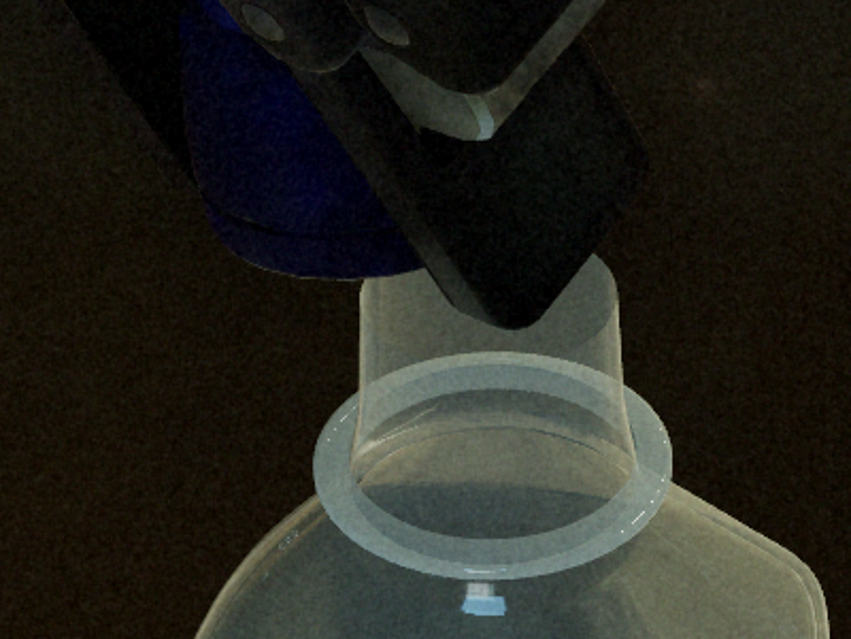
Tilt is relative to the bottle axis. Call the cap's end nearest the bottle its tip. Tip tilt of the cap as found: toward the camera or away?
As found, the tip is tilted 4° toward the camera.
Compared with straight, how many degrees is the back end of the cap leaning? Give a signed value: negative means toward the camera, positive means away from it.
+4°
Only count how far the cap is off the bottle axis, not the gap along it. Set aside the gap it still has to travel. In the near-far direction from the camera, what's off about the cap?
It's too far from the camera.
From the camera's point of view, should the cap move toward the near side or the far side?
Toward the near side.
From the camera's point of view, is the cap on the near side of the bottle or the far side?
The far side.
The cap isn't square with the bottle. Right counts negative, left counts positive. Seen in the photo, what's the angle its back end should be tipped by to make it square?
-5°
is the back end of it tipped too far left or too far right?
left
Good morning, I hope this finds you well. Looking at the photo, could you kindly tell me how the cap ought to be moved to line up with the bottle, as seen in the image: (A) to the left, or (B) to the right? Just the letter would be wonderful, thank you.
B
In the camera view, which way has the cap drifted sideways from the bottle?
To the left
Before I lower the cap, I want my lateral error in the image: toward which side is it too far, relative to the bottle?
The left.
